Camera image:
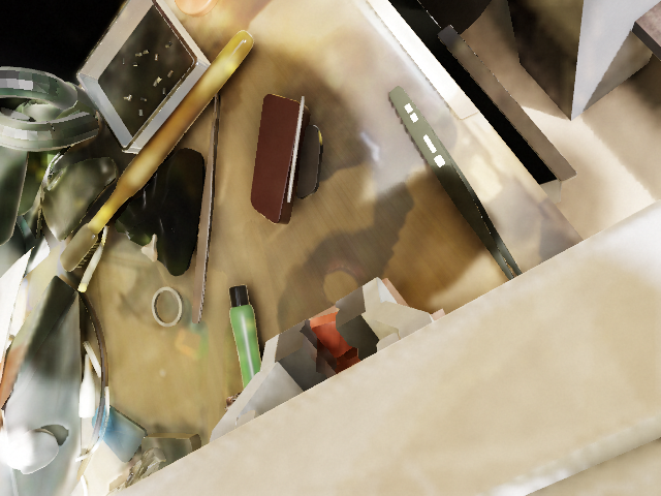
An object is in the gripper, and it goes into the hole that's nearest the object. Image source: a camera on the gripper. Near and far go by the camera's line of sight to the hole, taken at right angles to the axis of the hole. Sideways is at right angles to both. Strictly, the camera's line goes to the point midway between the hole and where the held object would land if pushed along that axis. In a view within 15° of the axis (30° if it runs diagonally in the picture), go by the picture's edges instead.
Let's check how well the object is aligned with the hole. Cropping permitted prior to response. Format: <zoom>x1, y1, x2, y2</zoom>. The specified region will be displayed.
<zoom>290, 300, 400, 410</zoom>
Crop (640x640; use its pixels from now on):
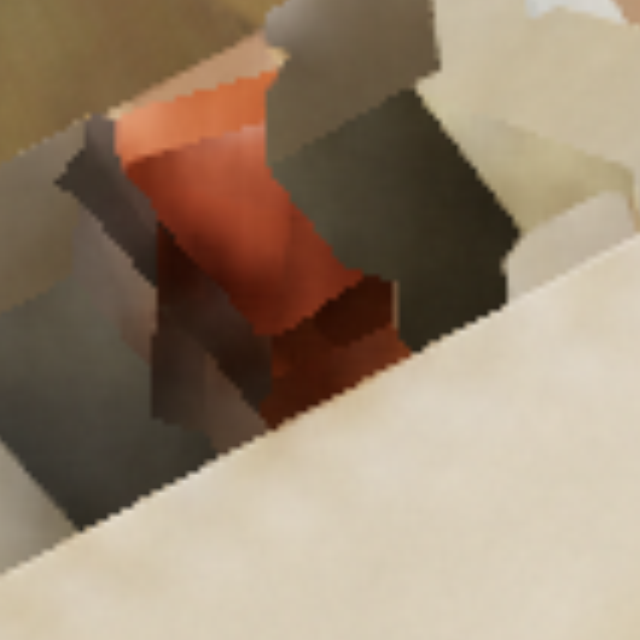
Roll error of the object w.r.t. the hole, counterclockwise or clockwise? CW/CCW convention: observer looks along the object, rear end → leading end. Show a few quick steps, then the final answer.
Across its leading end, its midline runs from (259,327) to (444,200)
Matched to the hole, that would run from (259,309) to (446,218)
So it's rolled about 15° counterclockwise
Final answer: counterclockwise
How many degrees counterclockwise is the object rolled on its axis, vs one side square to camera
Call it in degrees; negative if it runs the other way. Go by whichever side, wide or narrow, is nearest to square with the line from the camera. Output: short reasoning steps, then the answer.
Across its leading end, its midline runs from (259,327) to (444,200)
Square to the camera, that would run from (265,343) to (435,185)
So it's rolled about 16° clockwise
Final answer: -16
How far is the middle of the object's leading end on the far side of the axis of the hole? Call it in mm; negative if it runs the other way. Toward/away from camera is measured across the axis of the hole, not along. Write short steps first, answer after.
Leading end at (351,264), hole at (354,291)
Gap along the axis ≈ 3.2 mm
Pushed straight in, it lands at (385,303)
Its miss has a component of 30.2 px closer to the camera
Scale that way ≈ 9.25 px/mm
Offset = 30.2 / 9.25 = 3.3 mm
Final answer: -3.3
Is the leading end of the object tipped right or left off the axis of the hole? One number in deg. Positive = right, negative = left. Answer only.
1
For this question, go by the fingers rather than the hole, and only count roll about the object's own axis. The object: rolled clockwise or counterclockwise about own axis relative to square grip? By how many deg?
counterclockwise, 5 deg
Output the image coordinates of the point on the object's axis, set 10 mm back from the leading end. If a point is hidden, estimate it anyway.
(238,141)
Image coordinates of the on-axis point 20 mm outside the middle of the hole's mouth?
(133,38)
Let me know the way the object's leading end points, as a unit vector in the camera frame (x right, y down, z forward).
[0.60, 0.72, 0.35]
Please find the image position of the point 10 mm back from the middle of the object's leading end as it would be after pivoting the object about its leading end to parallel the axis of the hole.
(240,136)
